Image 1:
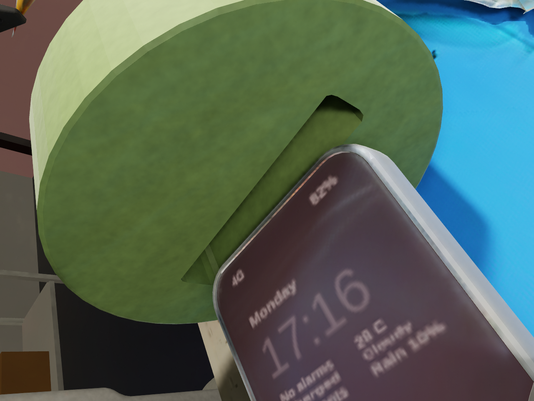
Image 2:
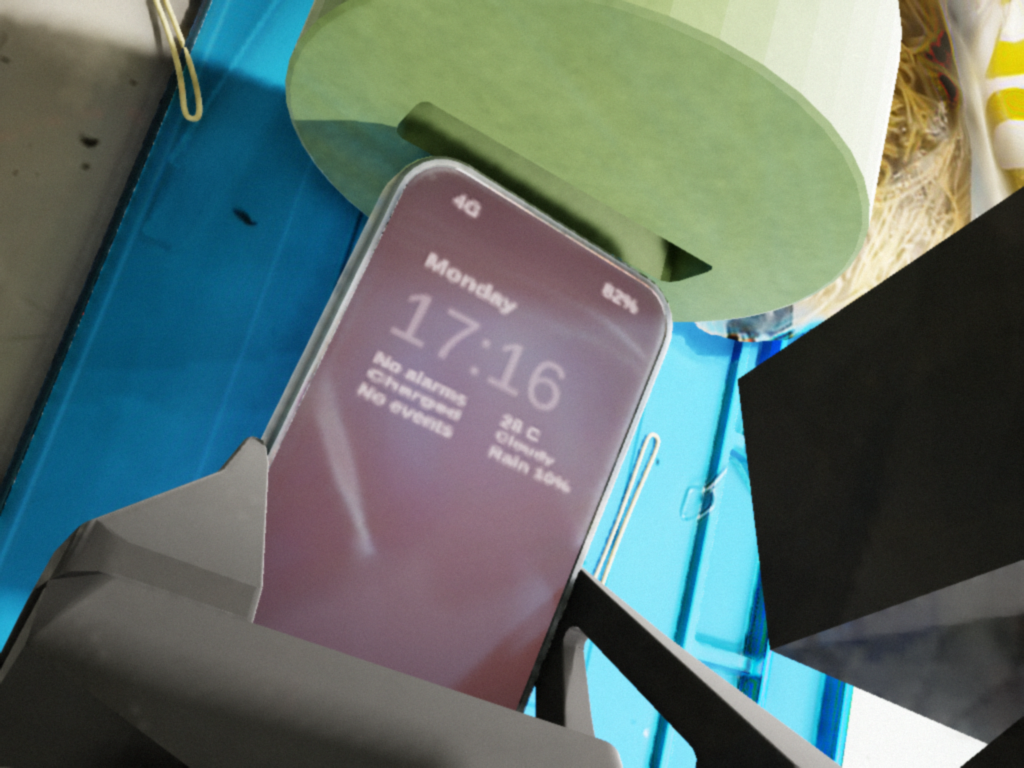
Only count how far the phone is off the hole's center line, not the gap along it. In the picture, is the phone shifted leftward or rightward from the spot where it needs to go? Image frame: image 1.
It's shifted rightward.

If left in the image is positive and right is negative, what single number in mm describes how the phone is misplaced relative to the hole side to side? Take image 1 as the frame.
-1.6 mm

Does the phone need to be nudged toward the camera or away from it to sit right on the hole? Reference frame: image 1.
Toward it

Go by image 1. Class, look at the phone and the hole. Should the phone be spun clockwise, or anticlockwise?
clockwise

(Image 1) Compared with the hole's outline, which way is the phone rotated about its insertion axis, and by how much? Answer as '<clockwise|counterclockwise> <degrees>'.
counterclockwise 2.3

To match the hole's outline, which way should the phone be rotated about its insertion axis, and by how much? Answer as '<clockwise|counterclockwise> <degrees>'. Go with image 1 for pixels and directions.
clockwise 2.3

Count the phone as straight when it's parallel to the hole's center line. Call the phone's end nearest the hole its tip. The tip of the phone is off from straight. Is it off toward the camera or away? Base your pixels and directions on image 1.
toward
